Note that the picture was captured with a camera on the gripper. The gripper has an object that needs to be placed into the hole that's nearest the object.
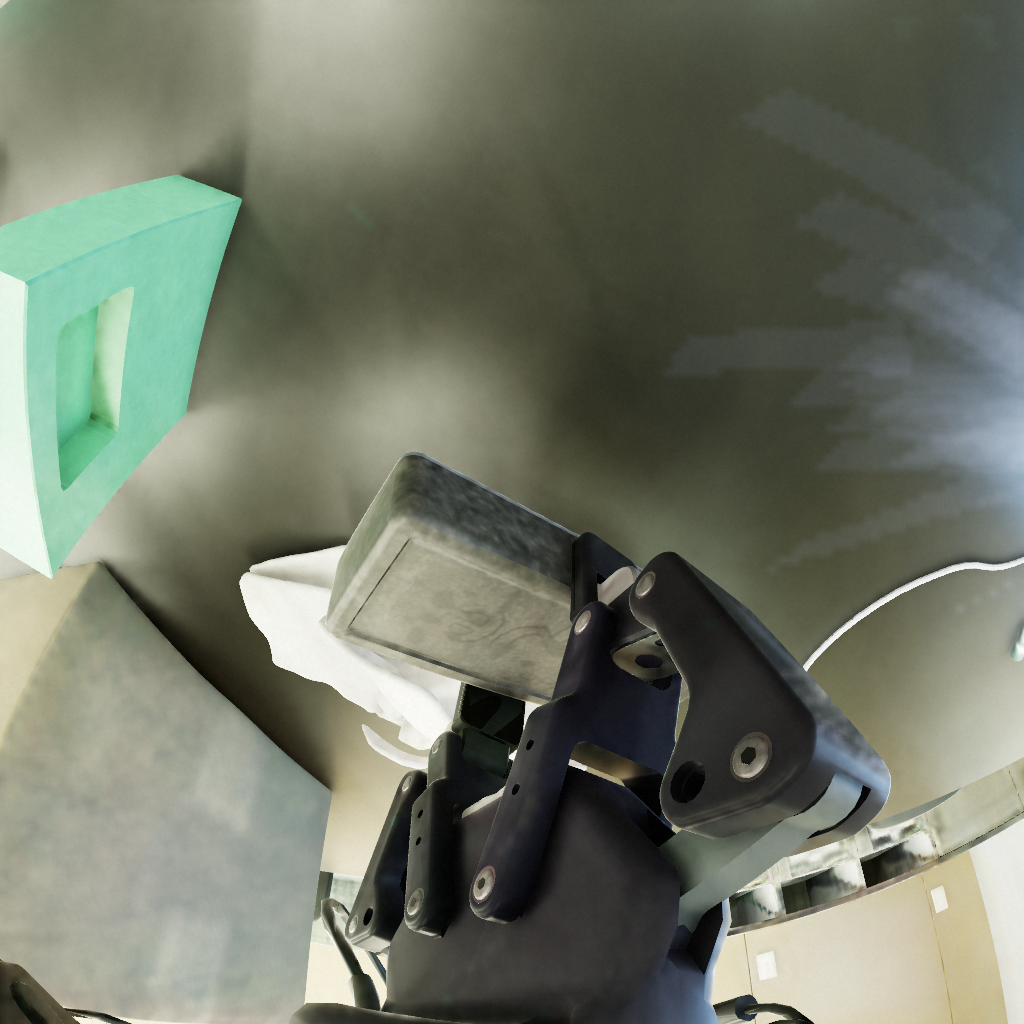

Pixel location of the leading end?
(359,539)
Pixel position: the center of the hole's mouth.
(91,390)
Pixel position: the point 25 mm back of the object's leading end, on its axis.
(439,574)
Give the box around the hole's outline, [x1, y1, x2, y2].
[57, 282, 135, 495]
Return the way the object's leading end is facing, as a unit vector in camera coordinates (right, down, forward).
[-0.82, -0.42, -0.40]
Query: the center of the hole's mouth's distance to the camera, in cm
15.7 cm
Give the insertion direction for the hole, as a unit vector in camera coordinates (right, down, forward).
[-0.86, -0.40, -0.32]
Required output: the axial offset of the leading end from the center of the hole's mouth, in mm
88.3
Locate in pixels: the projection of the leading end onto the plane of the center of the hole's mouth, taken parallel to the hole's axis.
(85,411)
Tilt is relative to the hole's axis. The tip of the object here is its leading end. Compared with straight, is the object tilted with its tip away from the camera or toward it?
It's tilted with its tip toward the camera.
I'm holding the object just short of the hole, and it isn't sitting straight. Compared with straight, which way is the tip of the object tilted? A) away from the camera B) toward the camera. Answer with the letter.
B
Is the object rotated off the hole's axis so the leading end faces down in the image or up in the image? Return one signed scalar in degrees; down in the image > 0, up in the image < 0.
-1.3
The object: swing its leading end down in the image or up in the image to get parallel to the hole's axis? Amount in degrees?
1.3 degrees down
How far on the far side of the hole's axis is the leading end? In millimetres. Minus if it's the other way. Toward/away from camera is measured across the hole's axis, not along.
1.9
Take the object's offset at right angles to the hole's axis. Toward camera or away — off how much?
1.9 mm away from the camera.
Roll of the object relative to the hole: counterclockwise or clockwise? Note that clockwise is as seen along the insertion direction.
Clockwise
